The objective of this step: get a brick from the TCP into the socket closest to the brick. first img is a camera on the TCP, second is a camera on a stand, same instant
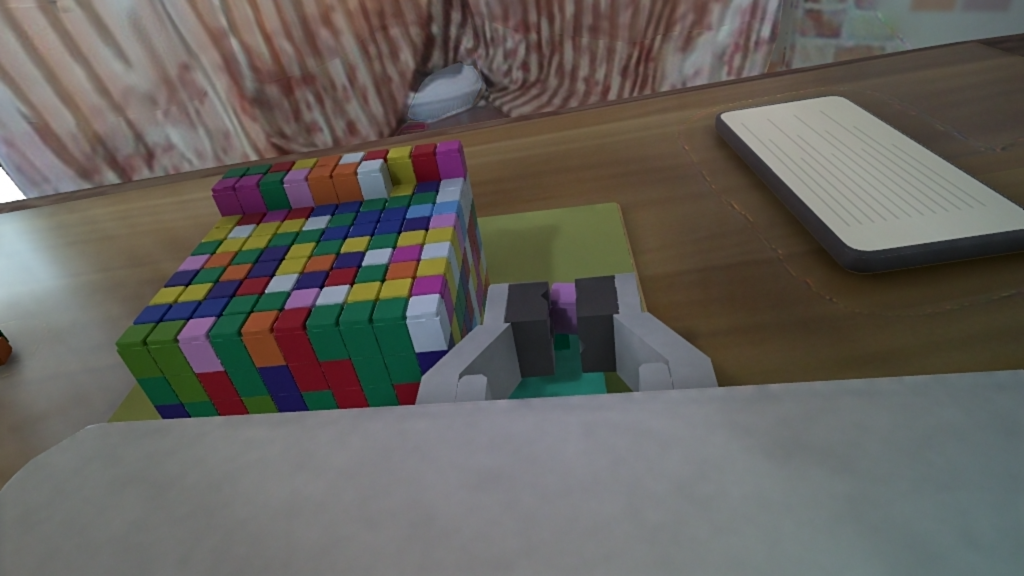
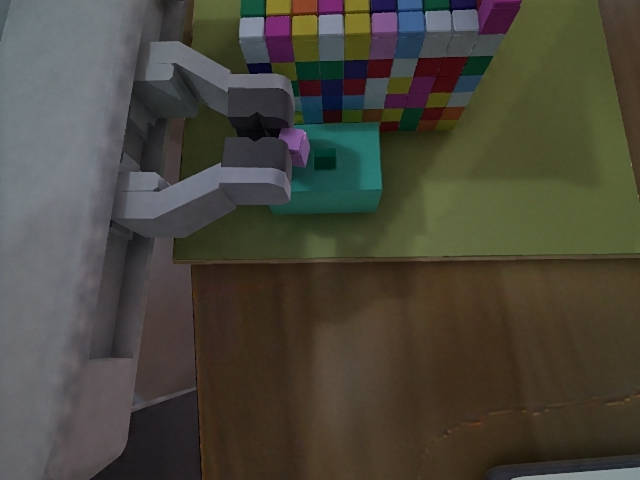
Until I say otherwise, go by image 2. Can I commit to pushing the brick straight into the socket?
Not yet. Swing the brick's upper end 4 degrees right, pivoting on its bottom. Twist it 12 degrees counterclockwise, as seen from its upper end. Shift the brick 9 mm right and 4 mm farther from the camera. Then slide it straight in.
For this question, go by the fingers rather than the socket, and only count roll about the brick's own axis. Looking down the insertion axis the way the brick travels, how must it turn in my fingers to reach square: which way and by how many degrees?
Counterclockwise, 9 degrees
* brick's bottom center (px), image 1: (569, 324)
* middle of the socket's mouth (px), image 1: (554, 341)
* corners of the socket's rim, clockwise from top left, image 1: (539, 333), (568, 330), (570, 349), (540, 352)
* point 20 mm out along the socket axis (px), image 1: (547, 284)
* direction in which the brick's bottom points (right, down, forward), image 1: [0.15, 0.76, 0.63]
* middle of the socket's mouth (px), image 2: (324, 158)
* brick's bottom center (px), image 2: (296, 155)
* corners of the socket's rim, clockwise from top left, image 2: (312, 148), (335, 148), (336, 169), (313, 170)
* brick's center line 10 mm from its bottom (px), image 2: (290, 141)
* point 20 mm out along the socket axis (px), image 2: (322, 131)
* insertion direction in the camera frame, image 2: [0.04, 0.24, 0.97]
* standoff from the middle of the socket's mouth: 13 mm
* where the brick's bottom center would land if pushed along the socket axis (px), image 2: (300, 171)
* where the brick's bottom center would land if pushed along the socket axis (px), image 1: (573, 360)
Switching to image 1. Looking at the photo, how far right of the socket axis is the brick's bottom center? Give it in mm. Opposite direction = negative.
4
